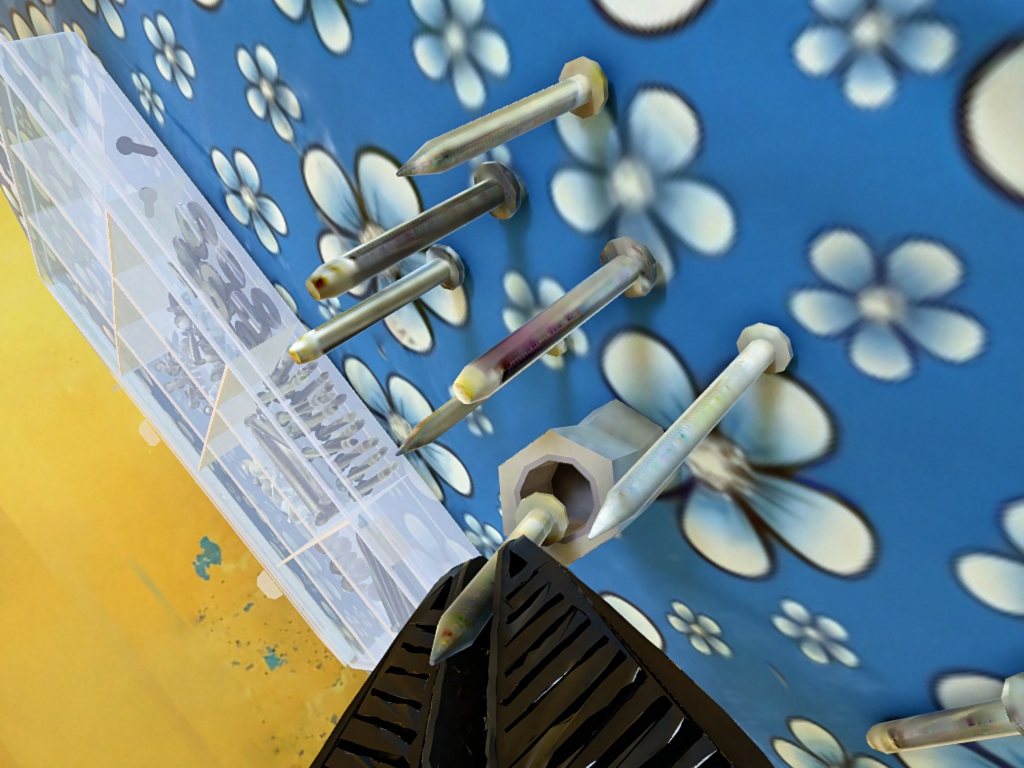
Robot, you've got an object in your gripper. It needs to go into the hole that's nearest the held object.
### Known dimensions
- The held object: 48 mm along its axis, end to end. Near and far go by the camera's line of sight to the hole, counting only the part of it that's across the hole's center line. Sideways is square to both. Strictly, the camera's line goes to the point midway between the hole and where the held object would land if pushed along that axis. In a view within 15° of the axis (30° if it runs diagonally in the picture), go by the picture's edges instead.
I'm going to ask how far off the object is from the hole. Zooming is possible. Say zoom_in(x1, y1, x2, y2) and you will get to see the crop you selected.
zoom_in(440, 390, 640, 590)
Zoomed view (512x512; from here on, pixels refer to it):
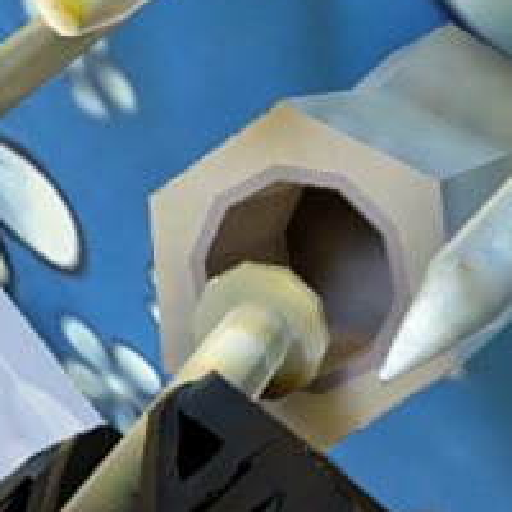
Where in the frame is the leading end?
(267, 320)
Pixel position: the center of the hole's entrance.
(297, 278)
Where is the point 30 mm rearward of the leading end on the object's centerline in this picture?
(125, 507)
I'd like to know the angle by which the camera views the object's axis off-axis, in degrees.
23.0°
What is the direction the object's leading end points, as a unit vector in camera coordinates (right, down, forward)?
[0.29, -0.13, 0.95]
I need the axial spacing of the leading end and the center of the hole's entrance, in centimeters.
0.13 cm
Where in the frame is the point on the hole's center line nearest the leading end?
(291, 281)
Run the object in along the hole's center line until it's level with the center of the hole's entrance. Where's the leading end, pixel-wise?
(273, 317)
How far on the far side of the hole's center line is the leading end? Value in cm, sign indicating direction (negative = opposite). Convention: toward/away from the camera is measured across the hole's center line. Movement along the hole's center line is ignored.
0.27
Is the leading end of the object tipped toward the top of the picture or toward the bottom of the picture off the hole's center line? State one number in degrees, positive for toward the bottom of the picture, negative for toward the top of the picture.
-9.6
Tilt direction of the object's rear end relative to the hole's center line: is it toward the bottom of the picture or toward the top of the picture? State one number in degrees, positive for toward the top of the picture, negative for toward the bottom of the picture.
-9.6
